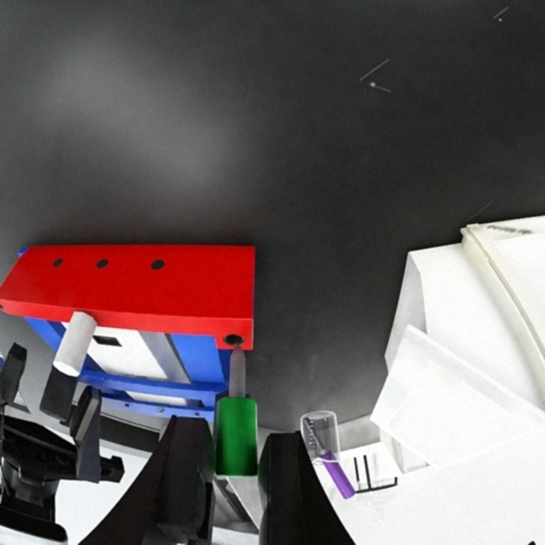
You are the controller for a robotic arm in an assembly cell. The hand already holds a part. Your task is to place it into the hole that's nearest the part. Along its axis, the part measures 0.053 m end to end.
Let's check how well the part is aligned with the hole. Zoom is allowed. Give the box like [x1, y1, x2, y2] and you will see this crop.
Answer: [190, 320, 290, 420]
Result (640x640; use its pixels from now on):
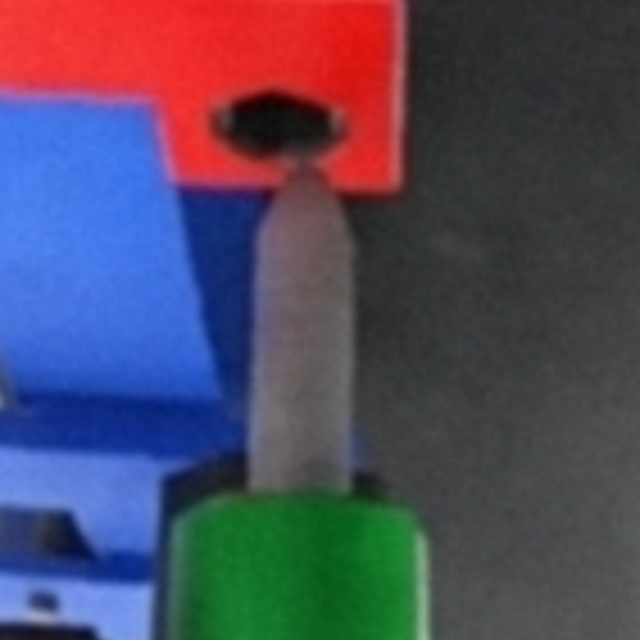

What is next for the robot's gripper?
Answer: Shift the part 2.1 mm left. Then guide it straight in.

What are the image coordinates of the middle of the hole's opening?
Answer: x=277, y=130

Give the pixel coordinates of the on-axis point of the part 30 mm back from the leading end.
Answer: x=299, y=617

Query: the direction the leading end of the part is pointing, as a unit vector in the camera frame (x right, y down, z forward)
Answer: [-0.04, -0.72, 0.69]

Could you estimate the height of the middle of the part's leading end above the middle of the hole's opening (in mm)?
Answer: 3.1 mm

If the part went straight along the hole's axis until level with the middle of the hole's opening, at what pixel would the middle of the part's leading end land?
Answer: x=308, y=131
